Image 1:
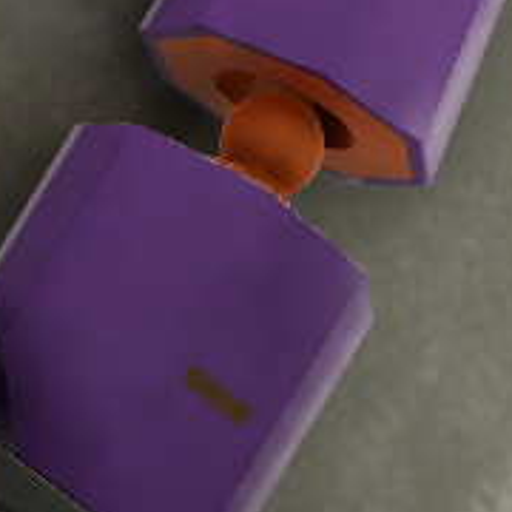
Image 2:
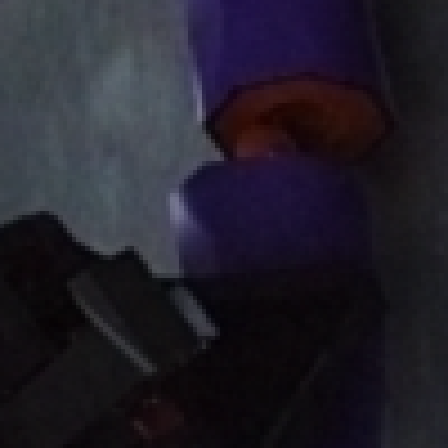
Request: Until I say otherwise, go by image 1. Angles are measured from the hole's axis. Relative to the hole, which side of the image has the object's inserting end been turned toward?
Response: Right
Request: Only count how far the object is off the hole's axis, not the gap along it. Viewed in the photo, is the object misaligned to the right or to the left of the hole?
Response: Right
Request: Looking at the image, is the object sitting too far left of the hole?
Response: No
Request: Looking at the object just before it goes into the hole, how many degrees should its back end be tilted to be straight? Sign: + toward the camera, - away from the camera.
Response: -3°
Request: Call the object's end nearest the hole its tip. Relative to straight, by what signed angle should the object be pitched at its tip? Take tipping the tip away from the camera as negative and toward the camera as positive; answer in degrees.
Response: +3°
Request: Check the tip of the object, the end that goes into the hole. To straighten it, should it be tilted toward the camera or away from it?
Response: Toward the camera
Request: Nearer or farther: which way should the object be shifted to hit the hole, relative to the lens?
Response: Farther
